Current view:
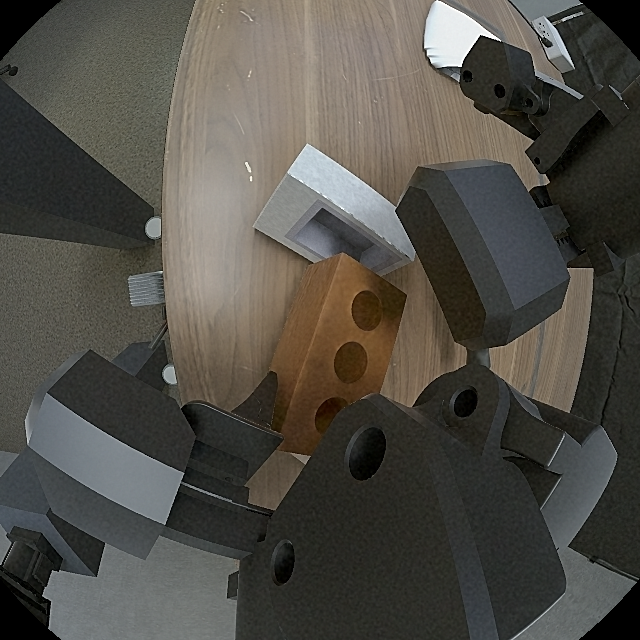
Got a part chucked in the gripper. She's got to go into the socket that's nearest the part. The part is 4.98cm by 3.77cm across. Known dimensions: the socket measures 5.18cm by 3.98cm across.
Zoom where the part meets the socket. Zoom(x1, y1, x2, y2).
zoom(150, 70, 530, 450)
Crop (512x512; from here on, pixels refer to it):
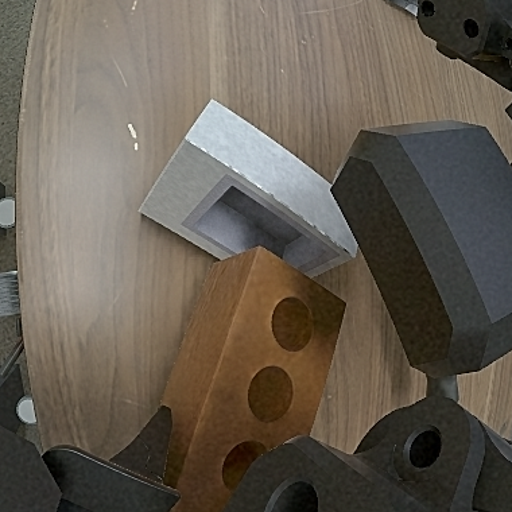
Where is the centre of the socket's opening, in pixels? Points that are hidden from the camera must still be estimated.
[257, 237]
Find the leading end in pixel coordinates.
[278, 282]
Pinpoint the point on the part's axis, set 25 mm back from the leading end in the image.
[261, 335]
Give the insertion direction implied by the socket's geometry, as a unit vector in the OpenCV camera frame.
[0.31, -0.88, 0.36]
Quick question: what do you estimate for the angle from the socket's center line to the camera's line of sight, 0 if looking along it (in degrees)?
53
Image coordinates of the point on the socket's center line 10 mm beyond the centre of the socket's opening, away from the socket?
[251, 254]
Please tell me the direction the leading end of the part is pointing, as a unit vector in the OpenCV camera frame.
[0.32, -0.92, 0.21]
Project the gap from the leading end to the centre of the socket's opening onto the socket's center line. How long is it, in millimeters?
19.5 mm
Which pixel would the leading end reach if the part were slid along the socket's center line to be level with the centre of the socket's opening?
[289, 247]
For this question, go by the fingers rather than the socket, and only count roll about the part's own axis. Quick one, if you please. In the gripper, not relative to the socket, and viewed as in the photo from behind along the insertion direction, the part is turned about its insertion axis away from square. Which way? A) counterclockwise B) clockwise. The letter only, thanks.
B
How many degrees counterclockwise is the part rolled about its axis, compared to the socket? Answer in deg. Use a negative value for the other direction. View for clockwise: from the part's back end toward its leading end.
-5
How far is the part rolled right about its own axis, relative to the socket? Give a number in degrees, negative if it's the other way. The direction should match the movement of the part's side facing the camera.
5
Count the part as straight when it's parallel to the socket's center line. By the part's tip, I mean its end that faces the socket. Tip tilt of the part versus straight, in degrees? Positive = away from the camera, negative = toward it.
-9°
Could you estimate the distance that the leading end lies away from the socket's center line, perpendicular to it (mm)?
15.5
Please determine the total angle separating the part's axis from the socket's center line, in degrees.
9
